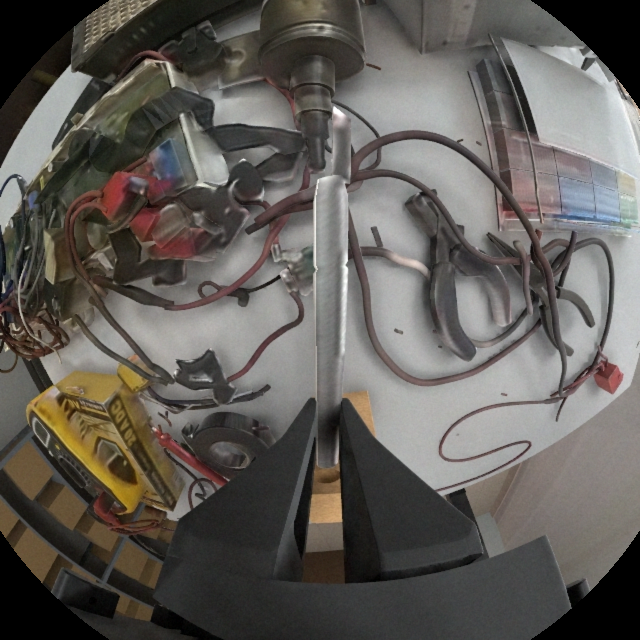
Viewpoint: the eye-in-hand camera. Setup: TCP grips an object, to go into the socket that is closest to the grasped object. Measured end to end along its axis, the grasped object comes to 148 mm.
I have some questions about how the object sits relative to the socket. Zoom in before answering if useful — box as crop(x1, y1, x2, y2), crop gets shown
crop(280, 380, 390, 490)
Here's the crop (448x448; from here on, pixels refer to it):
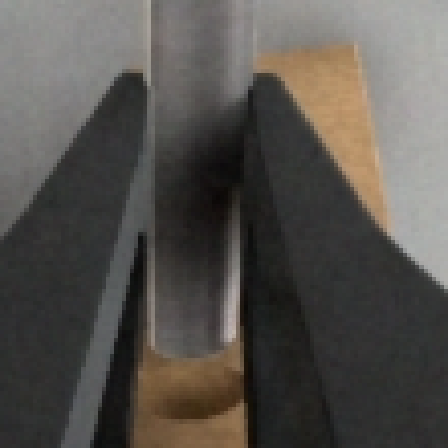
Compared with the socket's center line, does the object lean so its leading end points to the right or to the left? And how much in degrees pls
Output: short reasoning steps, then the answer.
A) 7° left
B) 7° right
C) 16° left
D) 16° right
Leading end at x=189, y=348
50 mm back along its center line: x=196, y=61
If it were straight, that would be at x=120, y=35
The difference has a component of 66.9 px to the right
At about 10.33 px/mm, that's 66.9 / 10.33 = 6.5 mm
Its tail end leans asin(6.5 / 50) = 7° that way, so its leading end points to the left
=> A
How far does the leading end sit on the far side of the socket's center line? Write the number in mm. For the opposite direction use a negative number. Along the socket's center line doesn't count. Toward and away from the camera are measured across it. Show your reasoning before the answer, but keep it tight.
Leading end at x=189, y=348, socket at x=190, y=390
Gap along the axis ≈ 6.5 mm
Pushed straight in, it lands at x=195, y=378
Its miss has a component of 10.9 px further from the camera
Scale that way ≈ 5.88 px/mm
Offset = 10.9 / 5.88 = 1.9 mm
=> +1.9
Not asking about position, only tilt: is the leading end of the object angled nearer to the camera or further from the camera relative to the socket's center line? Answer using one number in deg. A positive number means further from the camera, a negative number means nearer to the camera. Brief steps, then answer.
Leading end at x=189, y=348
50 mm back along its center line: x=196, y=61
If it were straight, that would be at x=120, y=35
The difference has a component of 34.2 px nearer to the camera
At about 5.88 px/mm, that's 34.2 / 5.88 = 5.8 mm
Its tail end leans asin(5.8 / 50) = 7° that way, so its leading end points further from the camera
=> +7
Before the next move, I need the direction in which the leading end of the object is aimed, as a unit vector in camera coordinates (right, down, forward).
[0.00, 0.90, 0.43]
